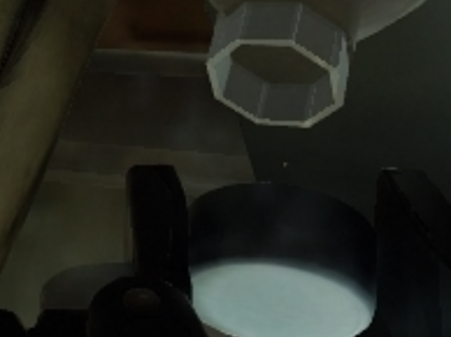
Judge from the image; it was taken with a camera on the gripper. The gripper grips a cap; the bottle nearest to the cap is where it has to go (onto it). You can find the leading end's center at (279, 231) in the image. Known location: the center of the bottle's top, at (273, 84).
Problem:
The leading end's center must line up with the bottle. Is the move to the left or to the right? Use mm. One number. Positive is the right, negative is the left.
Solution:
-5.4
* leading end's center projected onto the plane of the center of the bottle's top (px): (303, 97)
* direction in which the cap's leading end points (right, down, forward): [0.21, -0.74, 0.64]
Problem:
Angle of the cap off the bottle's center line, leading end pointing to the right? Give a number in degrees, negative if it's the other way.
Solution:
-4
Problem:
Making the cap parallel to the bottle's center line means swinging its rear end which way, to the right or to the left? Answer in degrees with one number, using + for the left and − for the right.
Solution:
4
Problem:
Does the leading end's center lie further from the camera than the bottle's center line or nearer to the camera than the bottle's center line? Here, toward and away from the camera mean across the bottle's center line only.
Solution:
further
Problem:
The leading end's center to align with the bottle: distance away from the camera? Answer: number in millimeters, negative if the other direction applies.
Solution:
-1.8
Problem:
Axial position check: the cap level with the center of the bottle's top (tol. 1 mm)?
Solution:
no
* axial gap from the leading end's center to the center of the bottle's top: 27.6 mm
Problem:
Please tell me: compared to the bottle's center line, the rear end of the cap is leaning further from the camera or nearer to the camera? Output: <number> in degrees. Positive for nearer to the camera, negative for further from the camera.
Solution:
-3
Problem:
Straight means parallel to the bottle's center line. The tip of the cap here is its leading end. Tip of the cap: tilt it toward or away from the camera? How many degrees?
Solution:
Away, 3°
